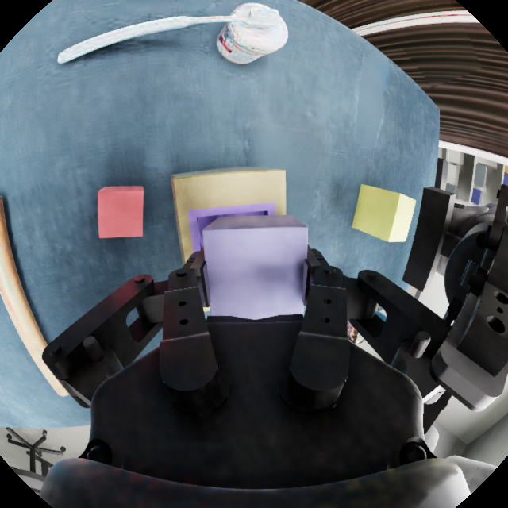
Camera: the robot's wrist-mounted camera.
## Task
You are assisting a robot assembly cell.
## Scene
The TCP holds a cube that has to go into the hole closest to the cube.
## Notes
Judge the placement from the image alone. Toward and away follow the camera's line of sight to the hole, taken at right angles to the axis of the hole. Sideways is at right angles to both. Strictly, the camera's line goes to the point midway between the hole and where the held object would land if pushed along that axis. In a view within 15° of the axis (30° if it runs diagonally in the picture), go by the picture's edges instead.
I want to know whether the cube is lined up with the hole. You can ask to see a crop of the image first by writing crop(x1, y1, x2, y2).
crop(150, 150, 340, 340)
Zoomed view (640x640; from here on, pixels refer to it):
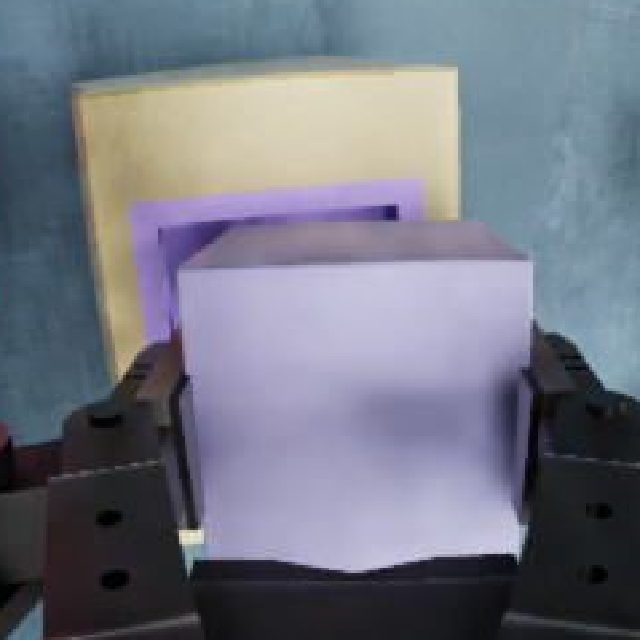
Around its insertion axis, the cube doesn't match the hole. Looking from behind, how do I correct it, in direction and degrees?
Counter-clockwise by 2°
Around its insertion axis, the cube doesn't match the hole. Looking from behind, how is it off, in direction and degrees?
Clockwise by 2°
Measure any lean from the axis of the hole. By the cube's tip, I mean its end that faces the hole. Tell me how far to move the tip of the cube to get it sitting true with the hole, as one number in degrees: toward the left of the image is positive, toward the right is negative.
9°
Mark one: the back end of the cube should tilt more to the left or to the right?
right
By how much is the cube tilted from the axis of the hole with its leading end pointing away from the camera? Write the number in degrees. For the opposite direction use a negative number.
+10
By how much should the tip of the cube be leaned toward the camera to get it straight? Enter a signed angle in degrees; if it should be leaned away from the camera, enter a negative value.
10°
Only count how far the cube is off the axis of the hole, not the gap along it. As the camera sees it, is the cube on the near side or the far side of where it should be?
the far side
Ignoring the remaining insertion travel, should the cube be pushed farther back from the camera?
No.
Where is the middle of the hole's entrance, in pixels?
[287, 328]
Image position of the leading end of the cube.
[358, 340]
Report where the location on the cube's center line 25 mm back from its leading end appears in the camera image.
[358, 378]
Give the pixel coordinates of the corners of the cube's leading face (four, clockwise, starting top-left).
[232, 225], [478, 219], [474, 447], [247, 452]
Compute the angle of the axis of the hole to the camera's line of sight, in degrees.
22
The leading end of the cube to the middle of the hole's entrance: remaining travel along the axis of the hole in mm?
10.0 mm
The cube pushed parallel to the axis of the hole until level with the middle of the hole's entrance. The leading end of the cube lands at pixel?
[348, 324]
